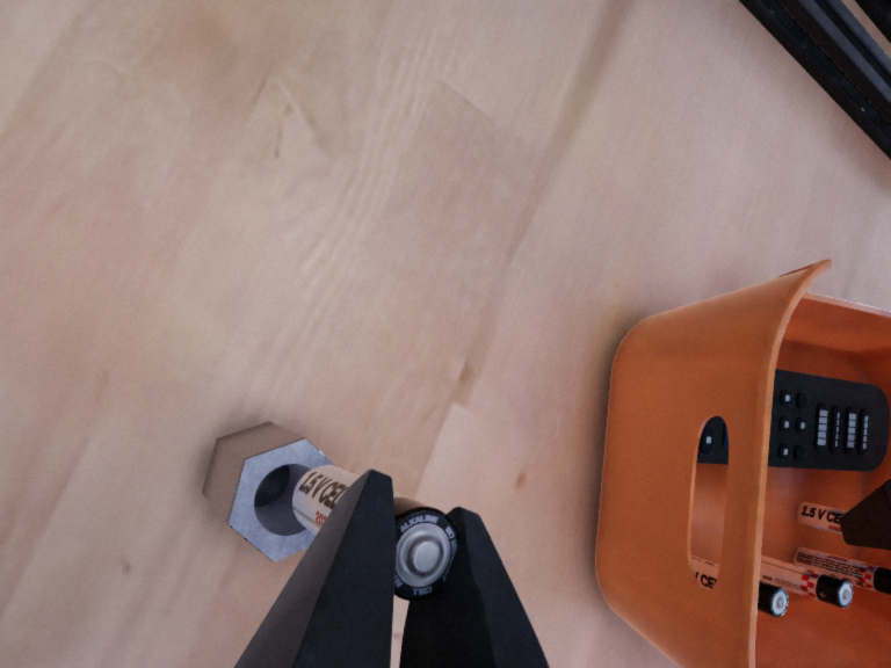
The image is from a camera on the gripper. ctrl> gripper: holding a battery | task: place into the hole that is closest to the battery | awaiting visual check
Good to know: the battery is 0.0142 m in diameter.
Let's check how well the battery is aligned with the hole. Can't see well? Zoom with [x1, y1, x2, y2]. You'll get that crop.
[220, 370, 460, 610]
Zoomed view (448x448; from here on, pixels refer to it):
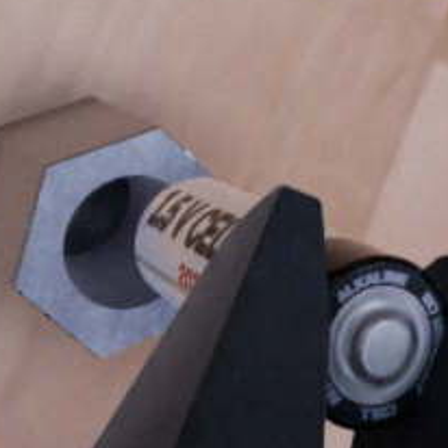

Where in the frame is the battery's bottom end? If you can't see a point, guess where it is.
[193, 238]

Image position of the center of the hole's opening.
[130, 242]

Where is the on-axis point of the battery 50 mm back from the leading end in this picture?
[385, 348]

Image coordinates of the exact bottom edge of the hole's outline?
[130, 308]

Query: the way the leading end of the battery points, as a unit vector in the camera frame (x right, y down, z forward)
[-0.47, 0.04, 0.88]

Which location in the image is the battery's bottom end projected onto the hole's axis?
[170, 272]

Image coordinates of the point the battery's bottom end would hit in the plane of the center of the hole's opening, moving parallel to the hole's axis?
[152, 211]

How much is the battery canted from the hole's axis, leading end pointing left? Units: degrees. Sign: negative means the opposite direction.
-0.8

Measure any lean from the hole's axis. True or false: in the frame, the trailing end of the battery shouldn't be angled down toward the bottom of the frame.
False

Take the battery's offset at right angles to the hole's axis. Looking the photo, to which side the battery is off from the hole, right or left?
Right

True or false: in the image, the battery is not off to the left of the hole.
True

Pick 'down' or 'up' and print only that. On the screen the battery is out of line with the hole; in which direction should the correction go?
down

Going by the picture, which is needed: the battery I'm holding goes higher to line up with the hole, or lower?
lower

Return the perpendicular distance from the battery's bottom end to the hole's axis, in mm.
4.5 mm
